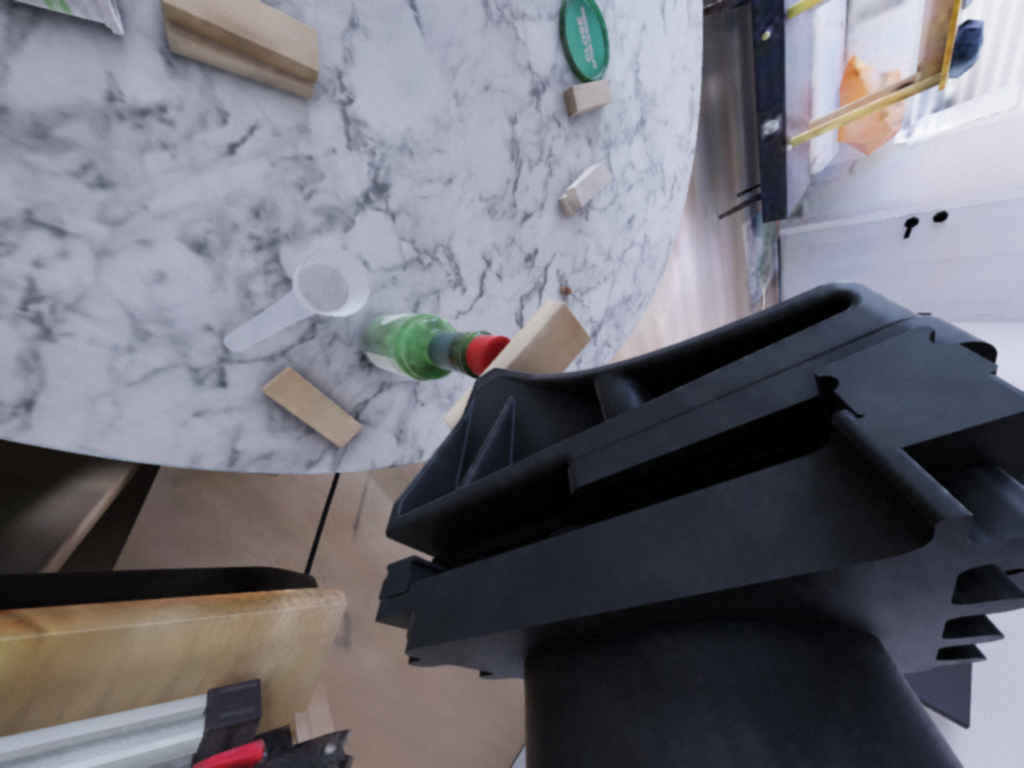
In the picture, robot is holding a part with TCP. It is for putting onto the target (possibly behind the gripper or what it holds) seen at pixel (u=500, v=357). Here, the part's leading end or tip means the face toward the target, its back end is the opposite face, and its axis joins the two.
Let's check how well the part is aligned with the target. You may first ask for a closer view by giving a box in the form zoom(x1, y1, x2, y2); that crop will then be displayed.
zoom(410, 260, 650, 500)
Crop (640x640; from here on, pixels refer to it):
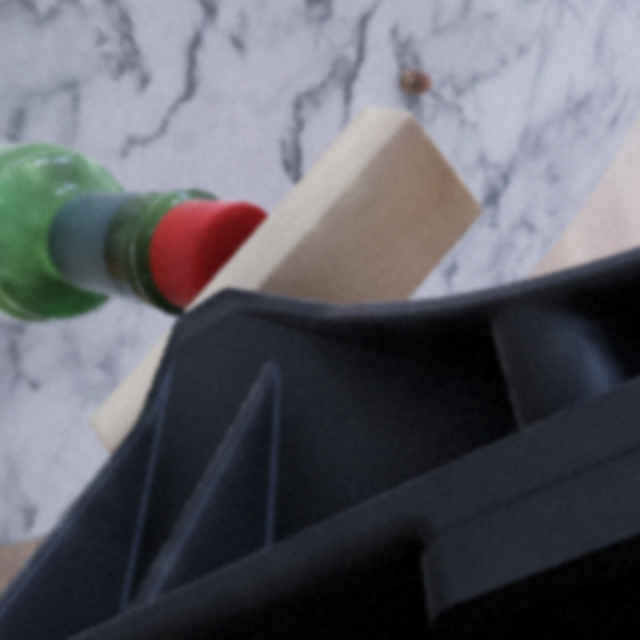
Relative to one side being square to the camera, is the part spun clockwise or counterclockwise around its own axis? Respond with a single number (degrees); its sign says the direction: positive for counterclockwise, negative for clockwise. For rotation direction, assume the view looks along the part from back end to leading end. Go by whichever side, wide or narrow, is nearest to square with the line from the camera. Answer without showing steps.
-12
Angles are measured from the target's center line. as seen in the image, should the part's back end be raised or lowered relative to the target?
it should be raised.
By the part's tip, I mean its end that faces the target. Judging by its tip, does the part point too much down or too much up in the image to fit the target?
up
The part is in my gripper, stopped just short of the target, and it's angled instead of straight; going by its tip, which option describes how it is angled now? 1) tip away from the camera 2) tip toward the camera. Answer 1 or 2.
1
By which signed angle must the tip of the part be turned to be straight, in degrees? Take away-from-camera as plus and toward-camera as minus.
-11°
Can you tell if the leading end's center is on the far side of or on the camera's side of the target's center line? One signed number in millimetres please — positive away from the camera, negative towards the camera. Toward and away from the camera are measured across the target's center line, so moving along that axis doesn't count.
-0.6
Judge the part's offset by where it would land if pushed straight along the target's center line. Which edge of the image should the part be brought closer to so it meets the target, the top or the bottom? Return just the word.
top
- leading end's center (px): [272, 302]
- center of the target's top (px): [242, 261]
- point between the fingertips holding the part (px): [254, 347]
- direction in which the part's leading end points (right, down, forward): [-0.44, -0.29, 0.85]
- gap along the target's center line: 11.9 mm
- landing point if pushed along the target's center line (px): [233, 295]
